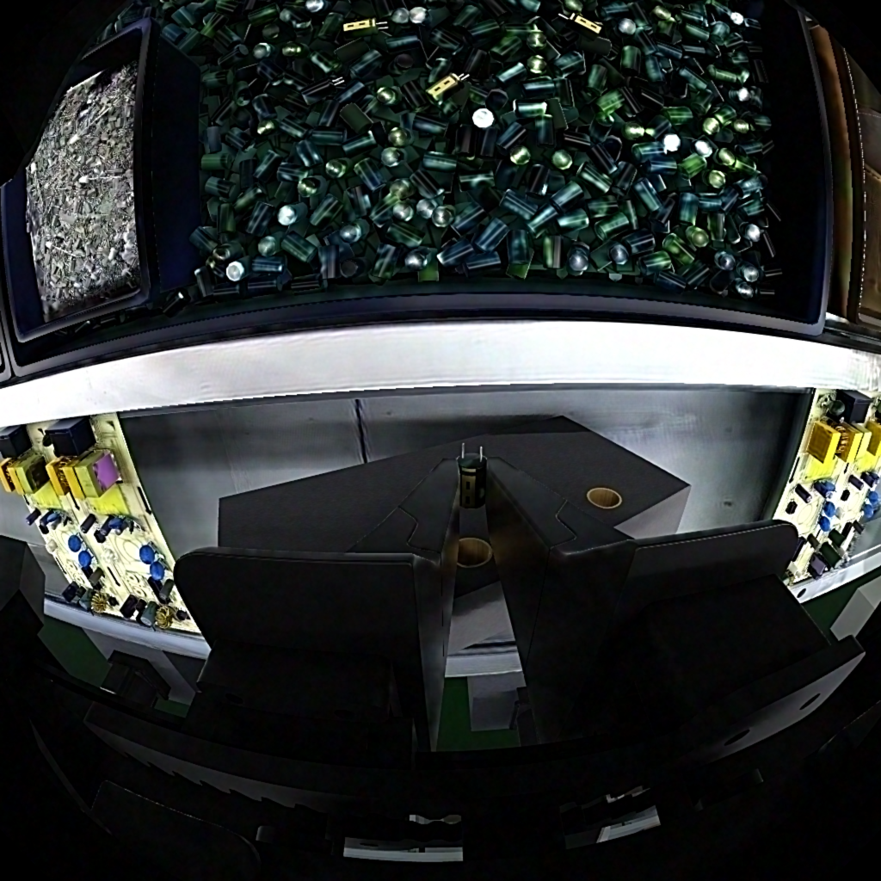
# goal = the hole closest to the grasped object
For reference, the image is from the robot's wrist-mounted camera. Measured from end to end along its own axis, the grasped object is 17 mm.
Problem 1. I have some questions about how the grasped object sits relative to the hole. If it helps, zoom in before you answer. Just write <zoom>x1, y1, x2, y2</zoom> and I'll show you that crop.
<zoom>340, 390, 560, 610</zoom>
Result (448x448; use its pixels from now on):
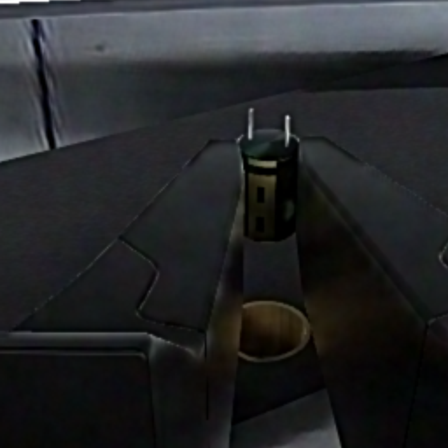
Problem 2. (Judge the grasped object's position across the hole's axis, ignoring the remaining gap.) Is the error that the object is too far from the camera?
Yes
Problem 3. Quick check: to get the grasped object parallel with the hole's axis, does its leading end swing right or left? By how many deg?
0°
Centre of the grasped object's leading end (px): x=267, y=227
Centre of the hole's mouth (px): x=265, y=330
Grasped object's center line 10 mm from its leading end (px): x=268, y=164
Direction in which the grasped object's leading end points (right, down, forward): [0.02, 0.90, 0.43]
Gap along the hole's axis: 14.8 mm
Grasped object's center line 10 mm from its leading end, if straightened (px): x=267, y=164
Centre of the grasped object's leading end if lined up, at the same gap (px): x=266, y=246
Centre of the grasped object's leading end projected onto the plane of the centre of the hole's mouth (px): x=265, y=310
